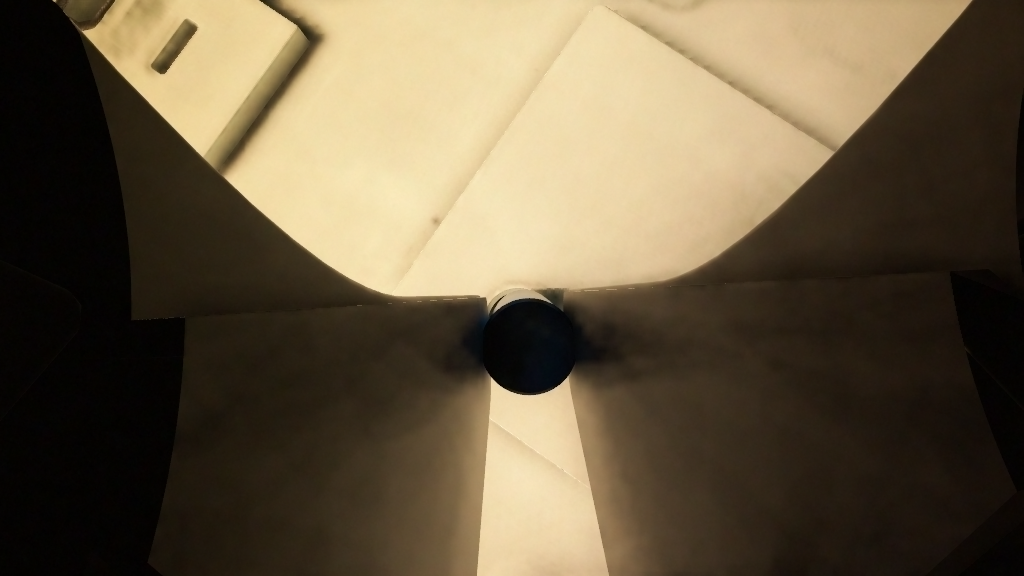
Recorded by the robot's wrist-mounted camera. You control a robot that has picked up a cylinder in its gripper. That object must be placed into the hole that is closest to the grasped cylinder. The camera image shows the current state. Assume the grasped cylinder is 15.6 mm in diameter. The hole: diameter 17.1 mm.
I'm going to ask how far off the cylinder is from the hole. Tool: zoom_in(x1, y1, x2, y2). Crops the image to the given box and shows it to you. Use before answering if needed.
zoom_in(430, 270, 570, 410)
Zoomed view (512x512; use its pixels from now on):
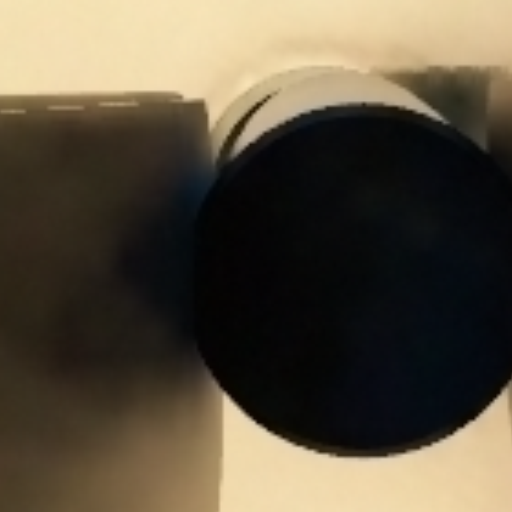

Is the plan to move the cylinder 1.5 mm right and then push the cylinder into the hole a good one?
No. That move goes the wrong way. Tilt the cylinder's tail end 5.7 deg up in the image, pivoting on its leading end. Shift the cylinder 1.5 mm left. Then slide it straight in.
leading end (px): [343, 186]
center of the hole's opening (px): [321, 191]
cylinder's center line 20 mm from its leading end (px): [349, 215]
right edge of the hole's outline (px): [447, 191]
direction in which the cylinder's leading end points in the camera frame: [0.00, -0.03, 1.00]
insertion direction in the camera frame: [0.03, 0.07, 1.00]
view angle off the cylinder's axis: 5.0 deg

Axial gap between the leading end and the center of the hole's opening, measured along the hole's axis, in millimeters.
Hard to tell when looking along the axis: roughly 0 to 12 mm. A look from the side would help.
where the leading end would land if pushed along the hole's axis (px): [343, 187]
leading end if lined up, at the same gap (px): [321, 190]
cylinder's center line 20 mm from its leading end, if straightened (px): [342, 181]
